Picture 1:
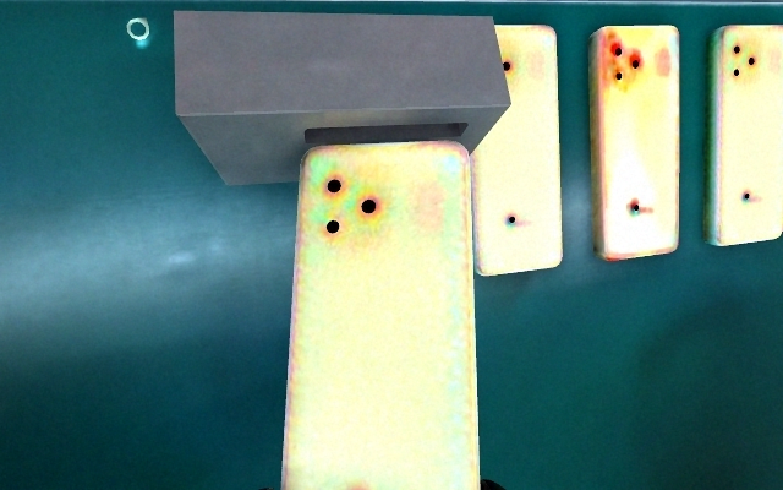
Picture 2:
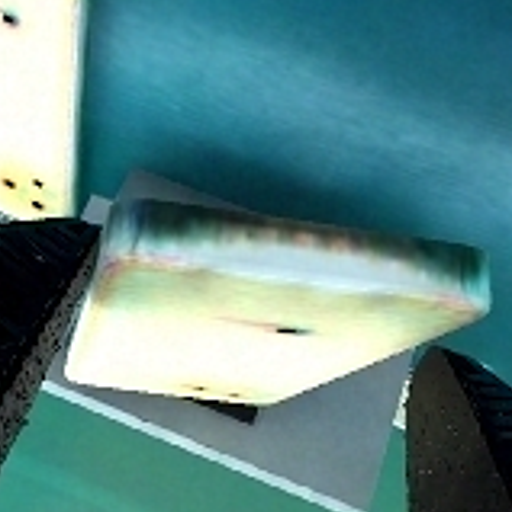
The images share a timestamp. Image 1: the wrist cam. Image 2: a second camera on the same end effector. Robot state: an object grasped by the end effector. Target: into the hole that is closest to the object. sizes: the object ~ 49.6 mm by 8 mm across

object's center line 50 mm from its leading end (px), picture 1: [381, 317]
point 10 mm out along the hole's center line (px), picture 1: [392, 162]
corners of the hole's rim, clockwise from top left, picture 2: [77, 314], [268, 391], [256, 427], [62, 348]
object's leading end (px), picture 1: [384, 146]
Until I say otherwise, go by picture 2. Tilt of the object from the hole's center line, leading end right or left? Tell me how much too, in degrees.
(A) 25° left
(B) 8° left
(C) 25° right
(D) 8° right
B
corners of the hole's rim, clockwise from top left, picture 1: [303, 128], [470, 122], [460, 136], [305, 143]
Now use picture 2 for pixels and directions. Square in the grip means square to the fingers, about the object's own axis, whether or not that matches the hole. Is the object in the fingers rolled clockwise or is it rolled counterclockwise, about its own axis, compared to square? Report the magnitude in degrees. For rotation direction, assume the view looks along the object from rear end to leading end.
counterclockwise, 12°
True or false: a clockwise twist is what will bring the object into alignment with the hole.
True
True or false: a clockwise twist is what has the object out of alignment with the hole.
False
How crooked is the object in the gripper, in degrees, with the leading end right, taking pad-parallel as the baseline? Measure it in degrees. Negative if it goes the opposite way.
-1
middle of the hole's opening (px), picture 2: [164, 369]
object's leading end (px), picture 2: [170, 377]
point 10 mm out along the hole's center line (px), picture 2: [164, 363]
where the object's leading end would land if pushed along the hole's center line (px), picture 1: [381, 129]
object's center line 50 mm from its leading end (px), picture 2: [207, 345]
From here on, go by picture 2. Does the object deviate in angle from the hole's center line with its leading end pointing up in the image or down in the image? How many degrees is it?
up, 1°
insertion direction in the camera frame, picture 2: [-0.04, 0.43, 0.90]
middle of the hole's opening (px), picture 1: [388, 132]
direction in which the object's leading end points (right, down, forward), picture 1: [0.01, -0.98, 0.19]
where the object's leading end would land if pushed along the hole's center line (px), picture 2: [170, 380]
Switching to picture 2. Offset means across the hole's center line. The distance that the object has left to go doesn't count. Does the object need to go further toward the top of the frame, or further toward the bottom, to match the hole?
Further toward the top
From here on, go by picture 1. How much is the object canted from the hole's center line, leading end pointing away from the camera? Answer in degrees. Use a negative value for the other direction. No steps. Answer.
0
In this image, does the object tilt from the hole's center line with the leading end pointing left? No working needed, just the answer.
no
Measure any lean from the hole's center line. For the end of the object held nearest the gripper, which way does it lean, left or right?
left
